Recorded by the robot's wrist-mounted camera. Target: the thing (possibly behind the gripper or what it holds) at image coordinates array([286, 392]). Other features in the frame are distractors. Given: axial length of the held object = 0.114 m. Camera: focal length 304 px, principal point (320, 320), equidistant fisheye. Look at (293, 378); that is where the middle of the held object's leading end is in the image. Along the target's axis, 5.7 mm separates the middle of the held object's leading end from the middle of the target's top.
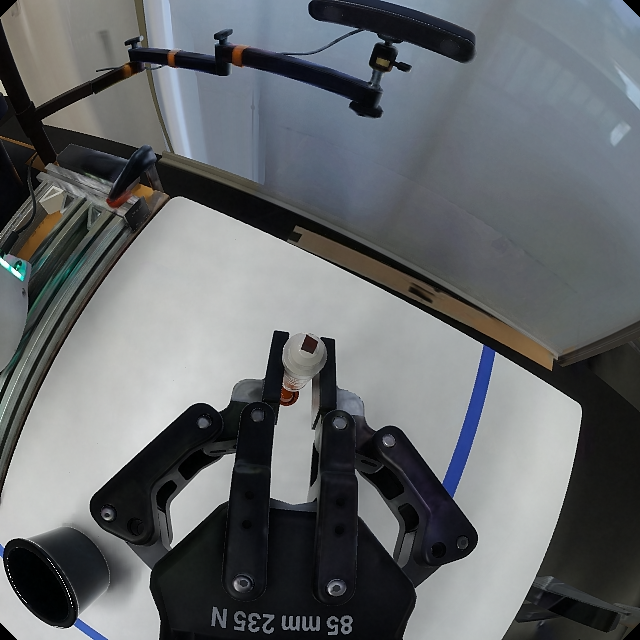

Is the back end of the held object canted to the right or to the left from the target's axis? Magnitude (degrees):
1 deg left
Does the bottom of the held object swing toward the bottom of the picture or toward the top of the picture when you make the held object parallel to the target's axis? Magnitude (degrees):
4 deg down
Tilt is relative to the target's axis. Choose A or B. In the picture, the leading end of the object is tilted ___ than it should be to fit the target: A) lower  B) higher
B
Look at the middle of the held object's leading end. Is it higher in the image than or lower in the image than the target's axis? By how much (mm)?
9.0 mm higher
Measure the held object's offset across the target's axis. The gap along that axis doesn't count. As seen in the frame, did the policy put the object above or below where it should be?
Above
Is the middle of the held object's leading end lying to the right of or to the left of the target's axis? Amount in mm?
4.0 mm right
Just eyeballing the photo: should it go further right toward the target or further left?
It should go further left.
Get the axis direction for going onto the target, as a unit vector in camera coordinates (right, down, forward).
[-0.15, 0.35, 0.92]
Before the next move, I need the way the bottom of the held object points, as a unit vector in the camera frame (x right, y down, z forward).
[-0.13, 0.29, 0.95]
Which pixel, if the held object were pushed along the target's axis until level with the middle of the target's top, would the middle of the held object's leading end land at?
(292, 379)
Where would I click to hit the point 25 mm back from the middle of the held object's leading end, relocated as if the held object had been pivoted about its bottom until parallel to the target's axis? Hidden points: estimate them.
(296, 371)
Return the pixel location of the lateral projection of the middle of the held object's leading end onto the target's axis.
(287, 391)
